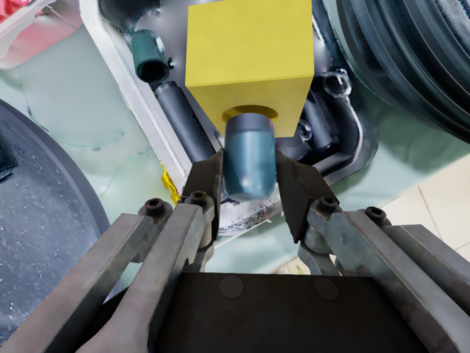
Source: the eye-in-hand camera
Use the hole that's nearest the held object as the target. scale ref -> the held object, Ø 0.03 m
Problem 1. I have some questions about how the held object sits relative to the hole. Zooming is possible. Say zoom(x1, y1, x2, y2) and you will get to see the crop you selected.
zoom(160, 50, 320, 210)
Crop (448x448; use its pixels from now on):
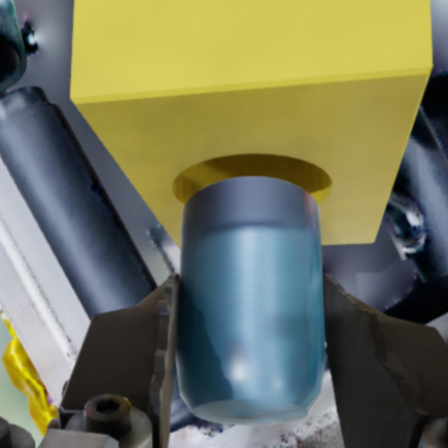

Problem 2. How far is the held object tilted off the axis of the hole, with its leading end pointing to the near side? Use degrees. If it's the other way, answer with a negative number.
-11

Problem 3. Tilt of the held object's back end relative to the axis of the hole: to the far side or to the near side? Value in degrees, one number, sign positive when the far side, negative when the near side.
-11

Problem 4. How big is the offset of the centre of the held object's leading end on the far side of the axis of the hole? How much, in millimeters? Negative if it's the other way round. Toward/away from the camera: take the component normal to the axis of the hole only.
-0.2
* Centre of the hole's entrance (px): (251,190)
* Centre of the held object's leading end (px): (250,215)
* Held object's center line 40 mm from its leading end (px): (249,391)
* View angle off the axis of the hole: 67 deg
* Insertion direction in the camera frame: [0.01, -0.99, 0.13]
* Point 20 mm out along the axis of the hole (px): (251,278)
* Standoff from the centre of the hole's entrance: 5.8 mm
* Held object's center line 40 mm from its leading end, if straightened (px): (250,397)
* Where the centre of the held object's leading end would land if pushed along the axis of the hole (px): (250,190)
